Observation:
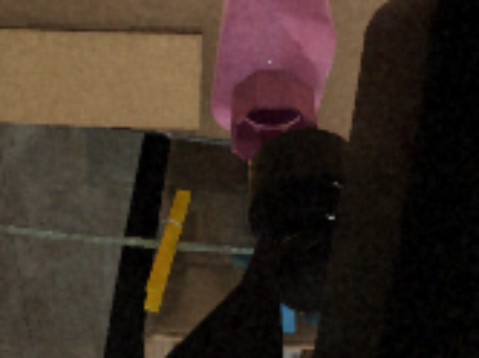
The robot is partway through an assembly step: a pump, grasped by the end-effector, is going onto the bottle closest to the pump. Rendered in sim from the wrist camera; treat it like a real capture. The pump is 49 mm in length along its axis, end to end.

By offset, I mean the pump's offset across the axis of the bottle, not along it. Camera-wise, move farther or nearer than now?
Nearer
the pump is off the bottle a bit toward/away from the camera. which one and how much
away, 3.2 mm
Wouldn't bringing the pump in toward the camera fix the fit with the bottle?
Yes
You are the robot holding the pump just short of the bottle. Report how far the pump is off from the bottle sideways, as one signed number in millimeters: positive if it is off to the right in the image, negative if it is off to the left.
+9.4 mm
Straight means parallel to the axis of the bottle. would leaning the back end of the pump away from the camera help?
yes
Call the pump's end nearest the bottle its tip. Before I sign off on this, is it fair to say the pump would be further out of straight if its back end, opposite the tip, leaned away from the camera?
No
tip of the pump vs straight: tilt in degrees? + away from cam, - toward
+7.4°
